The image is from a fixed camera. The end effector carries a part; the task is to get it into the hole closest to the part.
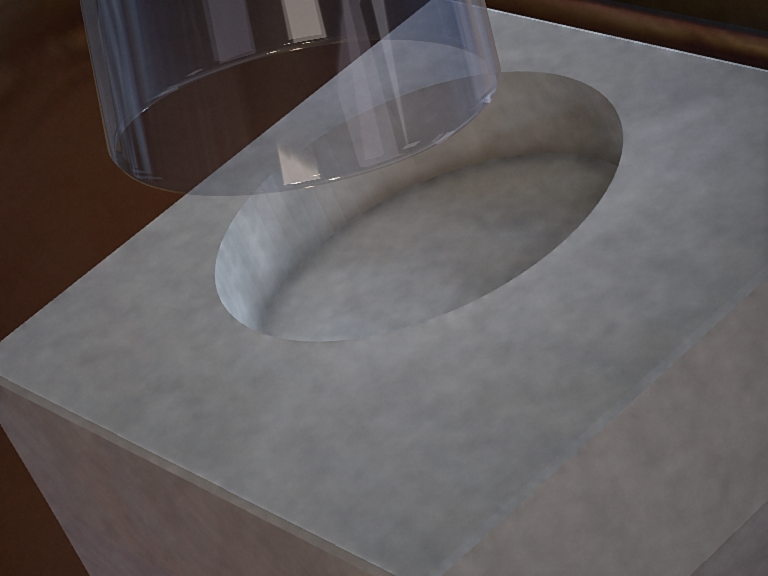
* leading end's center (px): (305, 113)
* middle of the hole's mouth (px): (415, 199)
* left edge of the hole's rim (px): (217, 292)
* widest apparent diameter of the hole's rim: 438 px
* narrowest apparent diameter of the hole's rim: 218 px
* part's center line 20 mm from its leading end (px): (285, 17)
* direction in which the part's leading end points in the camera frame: [0.18, 0.89, 0.42]
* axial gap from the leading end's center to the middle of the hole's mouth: 11 mm
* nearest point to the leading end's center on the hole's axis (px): (393, 151)
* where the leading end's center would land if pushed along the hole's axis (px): (327, 159)

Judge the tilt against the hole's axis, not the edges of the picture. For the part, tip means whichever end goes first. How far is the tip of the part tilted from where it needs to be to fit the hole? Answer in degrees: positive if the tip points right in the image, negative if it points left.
-13°

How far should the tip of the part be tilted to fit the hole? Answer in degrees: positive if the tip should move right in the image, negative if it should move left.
+13°

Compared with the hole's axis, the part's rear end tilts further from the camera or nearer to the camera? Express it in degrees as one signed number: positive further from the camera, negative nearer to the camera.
6

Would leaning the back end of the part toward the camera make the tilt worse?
No

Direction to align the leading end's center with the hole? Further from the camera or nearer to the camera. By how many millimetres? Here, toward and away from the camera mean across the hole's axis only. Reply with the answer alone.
nearer, 30 mm

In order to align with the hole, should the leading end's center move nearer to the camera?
yes
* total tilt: 14°
